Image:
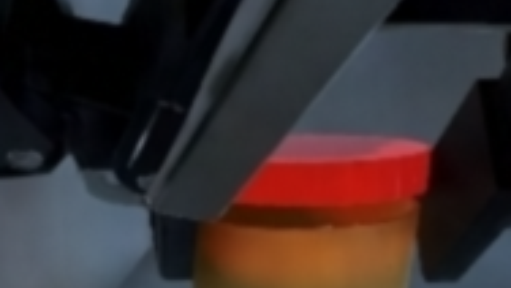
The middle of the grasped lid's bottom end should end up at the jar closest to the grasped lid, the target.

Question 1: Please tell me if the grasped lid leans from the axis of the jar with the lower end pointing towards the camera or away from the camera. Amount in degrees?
2° towards
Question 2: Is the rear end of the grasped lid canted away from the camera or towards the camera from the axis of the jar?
away
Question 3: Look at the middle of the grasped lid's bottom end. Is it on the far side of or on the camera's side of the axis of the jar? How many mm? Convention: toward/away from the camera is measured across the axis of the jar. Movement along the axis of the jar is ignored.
Hard to tell from this view: somewhere between 1.0 mm to the far side and 13.0 mm to the far side. A closer look or another angle would help.
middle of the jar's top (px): (298, 203)
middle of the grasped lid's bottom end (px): (299, 185)
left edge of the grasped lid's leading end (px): (176, 184)
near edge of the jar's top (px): (298, 229)
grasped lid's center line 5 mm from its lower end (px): (300, 160)
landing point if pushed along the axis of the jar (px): (299, 195)
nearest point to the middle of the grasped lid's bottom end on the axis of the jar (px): (299, 192)
